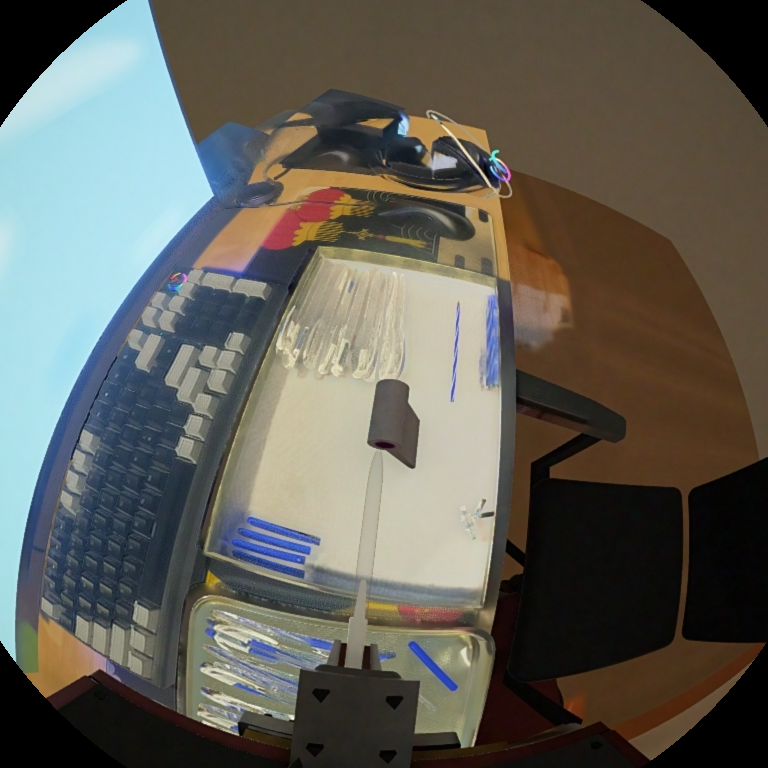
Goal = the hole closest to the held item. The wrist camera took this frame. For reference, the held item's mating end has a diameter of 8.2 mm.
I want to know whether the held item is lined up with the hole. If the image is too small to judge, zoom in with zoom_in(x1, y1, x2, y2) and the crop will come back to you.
zoom_in(330, 410, 430, 510)
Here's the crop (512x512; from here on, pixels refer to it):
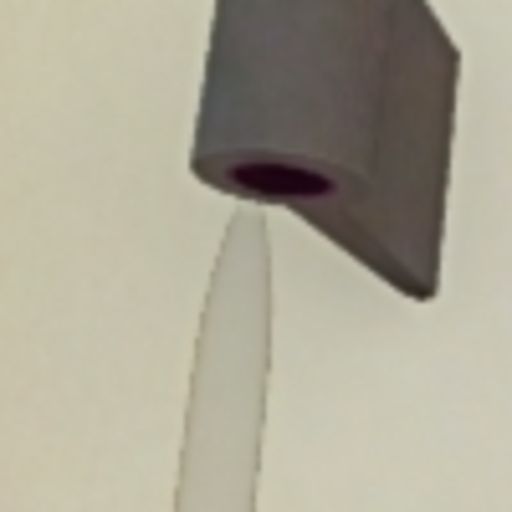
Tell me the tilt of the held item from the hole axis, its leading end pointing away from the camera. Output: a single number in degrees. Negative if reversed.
11
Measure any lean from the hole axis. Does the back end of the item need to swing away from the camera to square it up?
Yes
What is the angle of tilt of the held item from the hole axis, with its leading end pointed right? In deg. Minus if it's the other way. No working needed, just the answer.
-1
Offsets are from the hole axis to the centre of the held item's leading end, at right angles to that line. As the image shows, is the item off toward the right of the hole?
No
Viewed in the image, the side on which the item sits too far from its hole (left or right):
Left
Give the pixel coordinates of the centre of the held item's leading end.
(249, 207)
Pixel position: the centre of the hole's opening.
(281, 180)
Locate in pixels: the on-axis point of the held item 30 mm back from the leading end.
(222, 441)
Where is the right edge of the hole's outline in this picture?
(331, 187)
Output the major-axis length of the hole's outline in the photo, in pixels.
99 px
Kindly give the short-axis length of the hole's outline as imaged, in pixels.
29 px
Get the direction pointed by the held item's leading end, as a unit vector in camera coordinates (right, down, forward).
[0.10, -0.77, 0.63]
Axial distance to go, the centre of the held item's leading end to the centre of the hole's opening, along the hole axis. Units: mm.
2.5 mm
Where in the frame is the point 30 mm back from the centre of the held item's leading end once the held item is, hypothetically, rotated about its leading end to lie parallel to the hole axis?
(214, 451)
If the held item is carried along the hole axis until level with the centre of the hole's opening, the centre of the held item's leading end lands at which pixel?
(252, 188)
